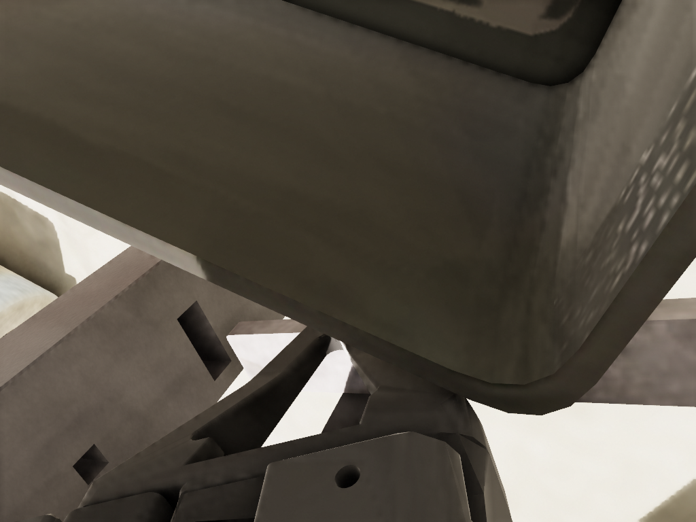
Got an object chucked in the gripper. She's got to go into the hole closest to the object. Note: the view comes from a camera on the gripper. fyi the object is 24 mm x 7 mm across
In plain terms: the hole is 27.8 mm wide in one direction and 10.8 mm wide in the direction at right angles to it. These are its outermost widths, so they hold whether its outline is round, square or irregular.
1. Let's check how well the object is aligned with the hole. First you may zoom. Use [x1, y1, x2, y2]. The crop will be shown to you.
[130, 260, 360, 490]
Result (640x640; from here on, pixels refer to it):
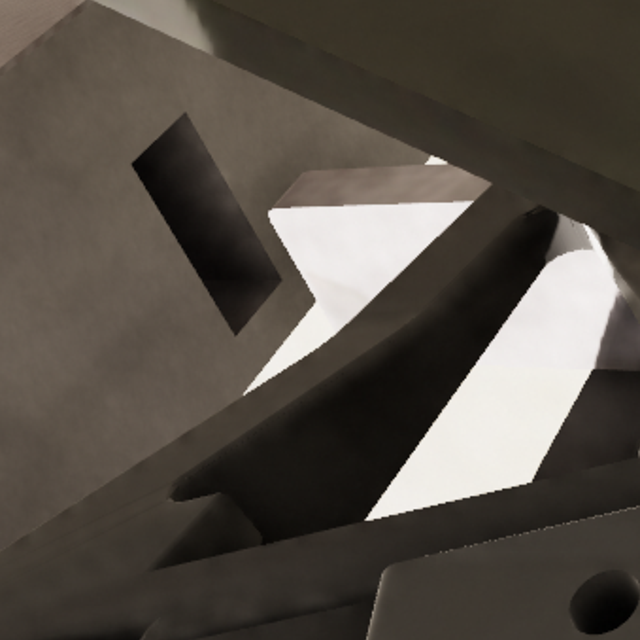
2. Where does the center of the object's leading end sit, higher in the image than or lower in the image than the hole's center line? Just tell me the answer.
lower
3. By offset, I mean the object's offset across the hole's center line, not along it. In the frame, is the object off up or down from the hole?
down
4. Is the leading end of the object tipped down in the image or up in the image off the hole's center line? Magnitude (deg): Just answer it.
0°
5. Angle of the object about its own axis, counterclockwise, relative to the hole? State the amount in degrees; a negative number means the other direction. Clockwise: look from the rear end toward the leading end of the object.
+1
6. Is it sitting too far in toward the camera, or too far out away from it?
Too far out away from it
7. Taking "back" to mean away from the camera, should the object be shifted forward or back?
forward
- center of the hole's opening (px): (210, 225)
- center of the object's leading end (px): (324, 267)
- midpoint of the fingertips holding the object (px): (623, 251)
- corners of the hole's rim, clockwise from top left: (130, 163), (185, 111), (282, 280), (235, 337)
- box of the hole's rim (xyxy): [130, 111, 282, 337]
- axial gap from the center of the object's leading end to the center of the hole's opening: 17.2 mm
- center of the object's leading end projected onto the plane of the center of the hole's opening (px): (223, 268)
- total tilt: 1°
